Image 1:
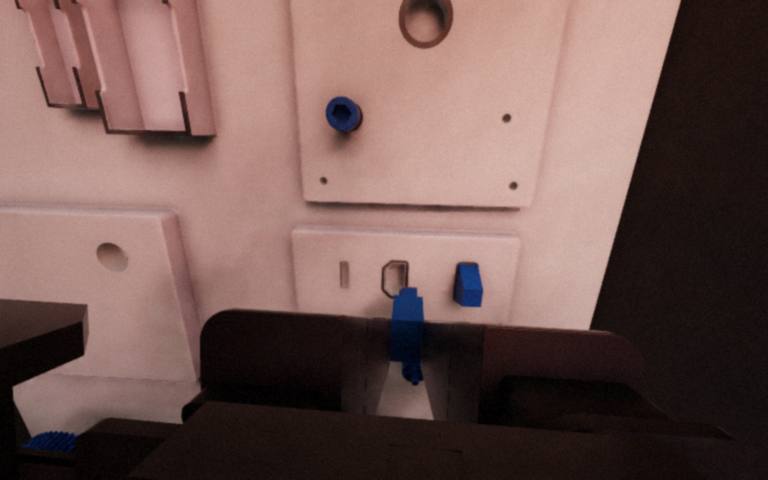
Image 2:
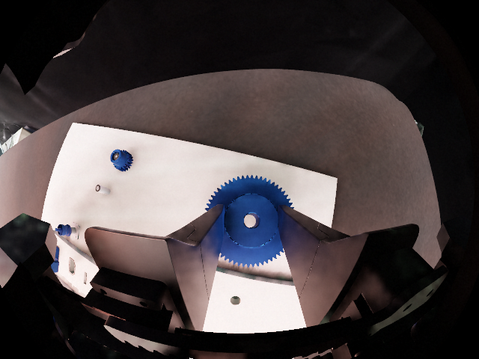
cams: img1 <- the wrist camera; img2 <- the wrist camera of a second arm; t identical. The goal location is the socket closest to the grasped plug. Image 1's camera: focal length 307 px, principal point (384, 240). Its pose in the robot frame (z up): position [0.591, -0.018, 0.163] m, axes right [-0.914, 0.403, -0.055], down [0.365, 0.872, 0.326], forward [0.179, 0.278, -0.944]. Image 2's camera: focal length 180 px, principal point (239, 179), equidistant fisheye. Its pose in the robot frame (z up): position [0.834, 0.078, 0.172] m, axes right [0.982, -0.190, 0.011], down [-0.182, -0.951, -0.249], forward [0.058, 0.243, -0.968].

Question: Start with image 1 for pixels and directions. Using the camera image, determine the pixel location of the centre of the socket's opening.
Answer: (394, 279)

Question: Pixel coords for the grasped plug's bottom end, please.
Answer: (407, 302)

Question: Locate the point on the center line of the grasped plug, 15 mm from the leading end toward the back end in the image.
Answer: (406, 323)

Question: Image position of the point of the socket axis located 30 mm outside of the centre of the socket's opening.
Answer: (393, 310)

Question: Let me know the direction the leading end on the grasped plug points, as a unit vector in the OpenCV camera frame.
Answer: [0.08, -0.41, 0.91]

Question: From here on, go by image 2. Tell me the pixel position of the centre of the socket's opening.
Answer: (72, 267)

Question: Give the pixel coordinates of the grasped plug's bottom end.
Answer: (56, 265)

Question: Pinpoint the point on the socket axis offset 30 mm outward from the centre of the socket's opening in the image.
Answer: (54, 269)

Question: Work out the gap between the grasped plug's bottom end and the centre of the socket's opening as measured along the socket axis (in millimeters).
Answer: 21.2

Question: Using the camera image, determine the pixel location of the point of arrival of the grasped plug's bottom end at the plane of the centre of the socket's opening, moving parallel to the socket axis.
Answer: (69, 264)

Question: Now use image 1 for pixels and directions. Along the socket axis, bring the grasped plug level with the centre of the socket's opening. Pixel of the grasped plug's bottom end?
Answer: (406, 281)

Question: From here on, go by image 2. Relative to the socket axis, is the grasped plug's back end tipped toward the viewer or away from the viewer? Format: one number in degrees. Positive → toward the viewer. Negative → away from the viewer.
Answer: 4

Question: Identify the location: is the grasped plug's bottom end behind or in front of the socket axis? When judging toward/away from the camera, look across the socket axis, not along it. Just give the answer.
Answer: behind

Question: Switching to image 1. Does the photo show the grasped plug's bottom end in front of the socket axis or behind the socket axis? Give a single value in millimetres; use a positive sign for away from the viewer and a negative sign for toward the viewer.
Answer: 0.8
